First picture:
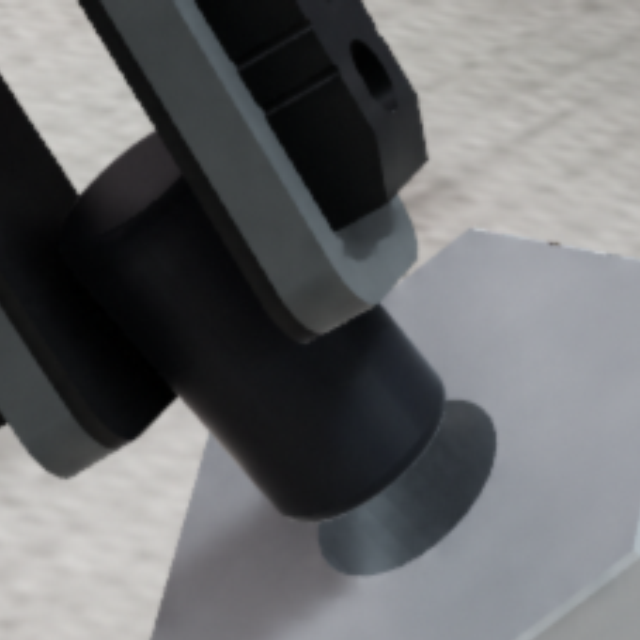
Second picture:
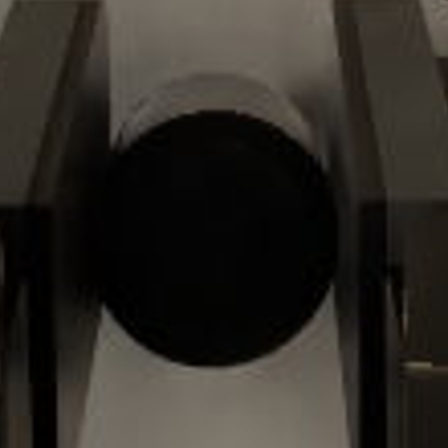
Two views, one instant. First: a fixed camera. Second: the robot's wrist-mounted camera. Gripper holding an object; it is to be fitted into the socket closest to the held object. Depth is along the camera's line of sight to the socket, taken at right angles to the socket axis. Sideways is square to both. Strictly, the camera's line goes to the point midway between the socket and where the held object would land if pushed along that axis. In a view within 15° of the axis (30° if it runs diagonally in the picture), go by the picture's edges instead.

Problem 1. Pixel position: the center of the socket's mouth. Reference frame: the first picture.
(406, 486)
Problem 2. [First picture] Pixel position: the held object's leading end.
(368, 455)
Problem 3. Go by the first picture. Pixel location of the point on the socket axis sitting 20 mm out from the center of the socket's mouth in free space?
(263, 341)
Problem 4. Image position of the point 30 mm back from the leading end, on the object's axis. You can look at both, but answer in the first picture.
(148, 193)
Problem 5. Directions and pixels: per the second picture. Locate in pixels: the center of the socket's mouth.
(212, 181)
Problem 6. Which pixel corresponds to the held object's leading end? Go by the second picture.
(216, 176)
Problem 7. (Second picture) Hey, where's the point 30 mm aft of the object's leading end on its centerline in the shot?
(214, 238)
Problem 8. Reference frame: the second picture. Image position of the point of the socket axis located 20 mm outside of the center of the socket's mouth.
(209, 170)
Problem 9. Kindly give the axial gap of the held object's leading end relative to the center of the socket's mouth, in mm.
4.9 mm
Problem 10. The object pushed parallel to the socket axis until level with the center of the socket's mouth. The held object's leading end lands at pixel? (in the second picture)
(216, 178)
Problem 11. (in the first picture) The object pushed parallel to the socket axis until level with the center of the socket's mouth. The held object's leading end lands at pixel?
(402, 490)
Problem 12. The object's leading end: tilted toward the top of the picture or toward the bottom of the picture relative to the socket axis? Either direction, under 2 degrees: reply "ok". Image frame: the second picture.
Up
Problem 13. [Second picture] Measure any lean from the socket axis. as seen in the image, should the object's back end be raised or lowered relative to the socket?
it should be raised.
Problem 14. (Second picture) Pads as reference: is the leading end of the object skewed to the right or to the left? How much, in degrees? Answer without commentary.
Left, 1 degree
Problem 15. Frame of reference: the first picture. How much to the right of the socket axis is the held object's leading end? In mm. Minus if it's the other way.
-0.4
